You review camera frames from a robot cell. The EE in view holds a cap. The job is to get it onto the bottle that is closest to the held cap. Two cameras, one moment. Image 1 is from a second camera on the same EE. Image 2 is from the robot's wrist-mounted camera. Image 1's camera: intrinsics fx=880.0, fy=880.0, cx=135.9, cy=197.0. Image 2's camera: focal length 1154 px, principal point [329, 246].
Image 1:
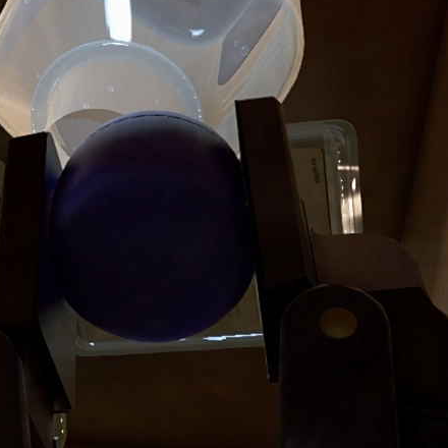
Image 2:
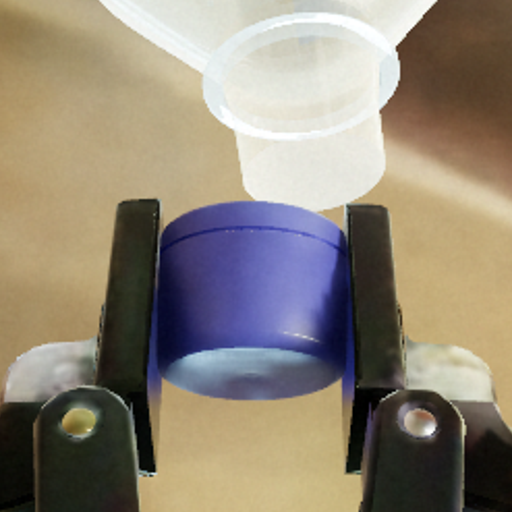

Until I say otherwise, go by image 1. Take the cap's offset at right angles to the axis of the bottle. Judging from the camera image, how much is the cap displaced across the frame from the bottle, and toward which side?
9.8 mm toward the right
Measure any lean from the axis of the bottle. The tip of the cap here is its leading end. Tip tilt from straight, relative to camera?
7° away from the camera.
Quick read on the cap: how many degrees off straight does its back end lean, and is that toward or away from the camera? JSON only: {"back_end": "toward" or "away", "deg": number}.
{"back_end": "toward", "deg": 7}
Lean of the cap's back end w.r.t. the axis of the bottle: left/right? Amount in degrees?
Right, 4°
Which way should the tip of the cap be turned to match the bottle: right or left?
Right
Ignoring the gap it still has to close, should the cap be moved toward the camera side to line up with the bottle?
No
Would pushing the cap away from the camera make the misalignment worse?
No
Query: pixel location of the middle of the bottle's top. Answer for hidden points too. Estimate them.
[100, 170]
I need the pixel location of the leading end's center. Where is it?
[154, 195]
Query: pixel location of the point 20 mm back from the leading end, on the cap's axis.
[152, 253]
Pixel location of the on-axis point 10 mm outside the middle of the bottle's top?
[89, 198]
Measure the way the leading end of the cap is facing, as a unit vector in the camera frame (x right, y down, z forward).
[0.04, -0.40, 0.92]
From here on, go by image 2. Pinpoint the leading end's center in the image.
[254, 240]
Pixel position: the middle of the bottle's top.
[315, 174]
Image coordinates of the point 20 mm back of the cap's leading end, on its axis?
[251, 364]
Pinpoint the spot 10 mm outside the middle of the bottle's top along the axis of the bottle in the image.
[322, 227]
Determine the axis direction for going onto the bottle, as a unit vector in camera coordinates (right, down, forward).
[-0.13, -0.87, 0.48]
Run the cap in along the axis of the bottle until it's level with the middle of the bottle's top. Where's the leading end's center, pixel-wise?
[247, 180]
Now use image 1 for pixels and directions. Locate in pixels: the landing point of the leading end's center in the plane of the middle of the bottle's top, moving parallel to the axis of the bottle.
[161, 163]
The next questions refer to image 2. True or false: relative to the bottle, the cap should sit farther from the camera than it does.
True
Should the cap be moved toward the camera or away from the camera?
away from the camera
